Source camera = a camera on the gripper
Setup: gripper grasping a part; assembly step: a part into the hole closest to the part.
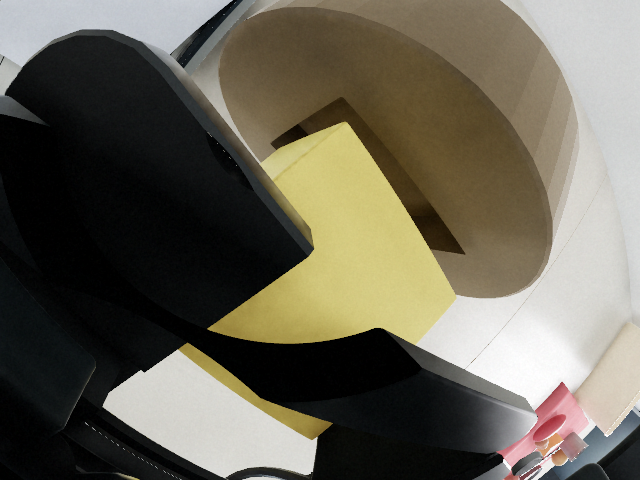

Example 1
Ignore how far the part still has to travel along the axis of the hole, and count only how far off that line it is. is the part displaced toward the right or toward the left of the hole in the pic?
toward the right
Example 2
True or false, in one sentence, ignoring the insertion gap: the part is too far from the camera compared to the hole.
False, it is not too far from the camera.
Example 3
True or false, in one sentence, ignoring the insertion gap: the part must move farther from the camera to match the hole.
True, it must move farther from the camera.
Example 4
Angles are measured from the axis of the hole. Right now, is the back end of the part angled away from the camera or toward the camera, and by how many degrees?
Away from the camera, 3 degrees
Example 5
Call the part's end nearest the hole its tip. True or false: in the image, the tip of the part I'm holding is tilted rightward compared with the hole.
True
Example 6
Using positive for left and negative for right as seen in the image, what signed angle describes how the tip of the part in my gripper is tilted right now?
-9°
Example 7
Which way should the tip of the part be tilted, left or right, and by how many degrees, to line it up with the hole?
Left, 9 degrees
